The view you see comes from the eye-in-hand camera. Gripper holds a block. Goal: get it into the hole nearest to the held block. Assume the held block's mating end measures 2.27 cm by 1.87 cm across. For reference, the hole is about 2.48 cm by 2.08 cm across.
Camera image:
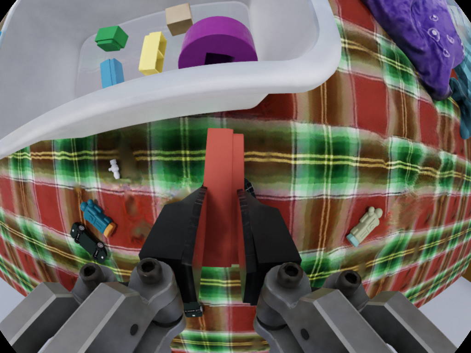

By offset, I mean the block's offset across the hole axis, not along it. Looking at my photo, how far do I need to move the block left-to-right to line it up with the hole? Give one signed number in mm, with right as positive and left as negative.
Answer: -3.5 mm
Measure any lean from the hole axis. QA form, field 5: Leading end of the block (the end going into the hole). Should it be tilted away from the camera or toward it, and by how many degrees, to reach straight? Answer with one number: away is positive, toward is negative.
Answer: -1.7°
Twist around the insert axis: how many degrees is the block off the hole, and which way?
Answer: 10.6°, counterclockwise
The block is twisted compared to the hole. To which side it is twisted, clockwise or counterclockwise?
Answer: Counterclockwise
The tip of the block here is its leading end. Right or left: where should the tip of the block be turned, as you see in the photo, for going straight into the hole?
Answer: left
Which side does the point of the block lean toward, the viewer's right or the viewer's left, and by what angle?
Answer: The viewer's right, 4.2°
